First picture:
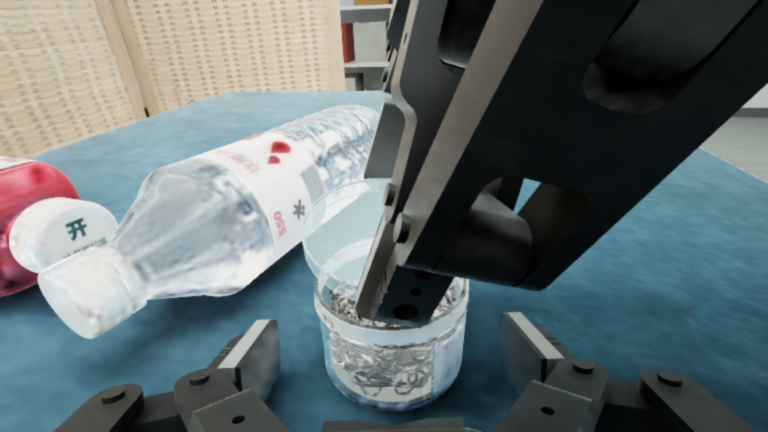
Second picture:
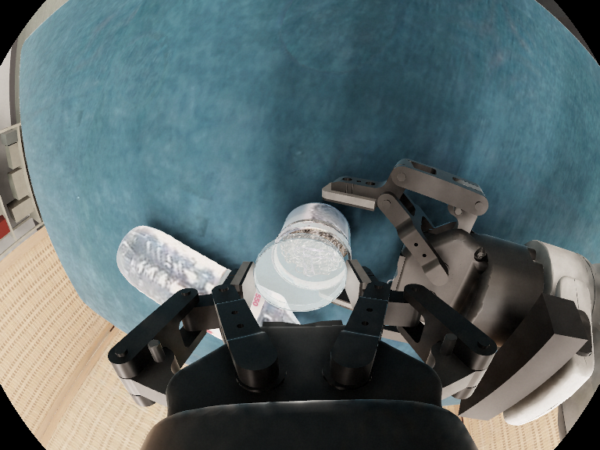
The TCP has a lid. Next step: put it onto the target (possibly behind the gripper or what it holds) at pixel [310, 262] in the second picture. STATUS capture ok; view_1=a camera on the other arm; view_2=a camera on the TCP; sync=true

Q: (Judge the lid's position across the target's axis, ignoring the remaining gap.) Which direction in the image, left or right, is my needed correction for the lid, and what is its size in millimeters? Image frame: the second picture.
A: Right, 5 mm

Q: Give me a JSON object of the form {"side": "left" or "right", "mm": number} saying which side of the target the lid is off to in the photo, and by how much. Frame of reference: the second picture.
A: {"side": "left", "mm": 5}

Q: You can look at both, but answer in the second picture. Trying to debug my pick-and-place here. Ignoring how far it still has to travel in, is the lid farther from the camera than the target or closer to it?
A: Farther

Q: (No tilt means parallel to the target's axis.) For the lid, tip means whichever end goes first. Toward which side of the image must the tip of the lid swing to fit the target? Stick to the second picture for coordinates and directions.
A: Right

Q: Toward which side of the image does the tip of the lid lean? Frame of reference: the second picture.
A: Left

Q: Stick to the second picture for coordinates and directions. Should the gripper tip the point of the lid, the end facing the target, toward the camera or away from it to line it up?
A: Toward the camera

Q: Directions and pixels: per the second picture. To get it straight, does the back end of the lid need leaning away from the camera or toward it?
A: Away from the camera
